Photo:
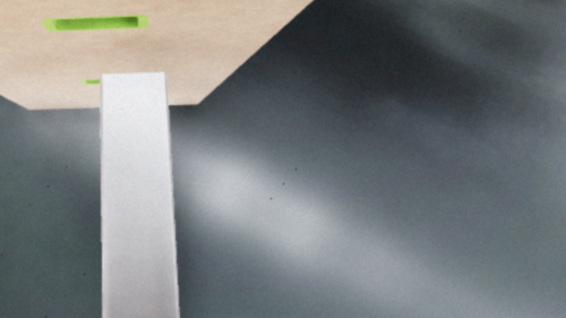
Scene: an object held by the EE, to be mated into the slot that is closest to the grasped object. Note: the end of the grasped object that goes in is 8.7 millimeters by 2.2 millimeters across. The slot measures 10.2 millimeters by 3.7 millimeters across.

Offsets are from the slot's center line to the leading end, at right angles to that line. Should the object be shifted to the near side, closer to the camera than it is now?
Yes
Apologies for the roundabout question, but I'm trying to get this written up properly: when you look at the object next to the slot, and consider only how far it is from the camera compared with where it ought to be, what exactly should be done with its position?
Move it closer to the camera
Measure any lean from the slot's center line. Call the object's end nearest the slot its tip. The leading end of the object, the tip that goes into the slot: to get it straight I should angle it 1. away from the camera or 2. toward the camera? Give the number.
1
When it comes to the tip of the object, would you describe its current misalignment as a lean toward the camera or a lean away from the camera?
Toward
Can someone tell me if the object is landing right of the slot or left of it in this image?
It's landing right of it.
